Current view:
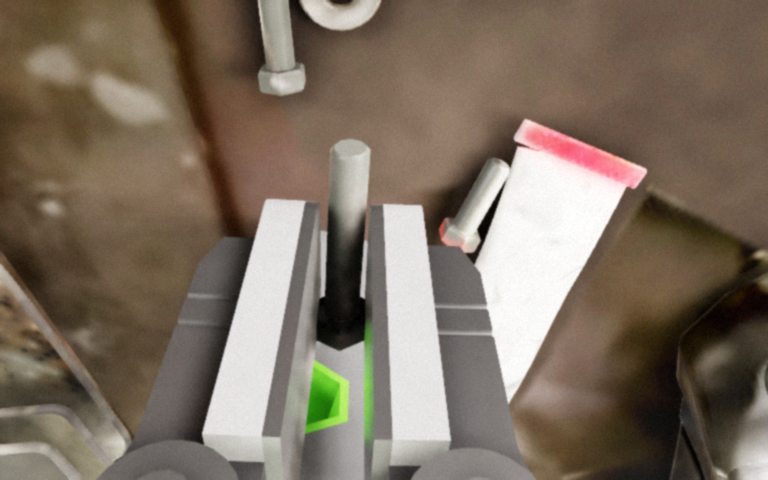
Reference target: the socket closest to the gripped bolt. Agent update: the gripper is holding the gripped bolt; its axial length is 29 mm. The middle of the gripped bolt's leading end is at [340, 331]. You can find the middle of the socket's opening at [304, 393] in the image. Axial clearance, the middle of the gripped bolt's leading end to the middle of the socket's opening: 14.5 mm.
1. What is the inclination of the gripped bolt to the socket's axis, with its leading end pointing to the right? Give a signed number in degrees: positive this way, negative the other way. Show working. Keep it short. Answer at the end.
Leading end at [340, 331]
20 mm back along its center line: [344, 215]
If it were straight, that would be at [378, 222]
The difference has a component of 33.6 px to the left
At about 7.64 px/mm, that's 33.6 / 7.64 = 4.4 mm
Its back end leans asin(4.4 / 20) = 13° that way, so its leading end points to the right
Answer: 13

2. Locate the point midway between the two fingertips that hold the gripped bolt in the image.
[341, 288]

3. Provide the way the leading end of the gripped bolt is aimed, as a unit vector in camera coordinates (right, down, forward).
[-0.07, 0.84, 0.55]

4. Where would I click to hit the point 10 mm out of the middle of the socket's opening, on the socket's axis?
[319, 349]

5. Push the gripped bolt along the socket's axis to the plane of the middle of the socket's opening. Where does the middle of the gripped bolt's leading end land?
[318, 395]
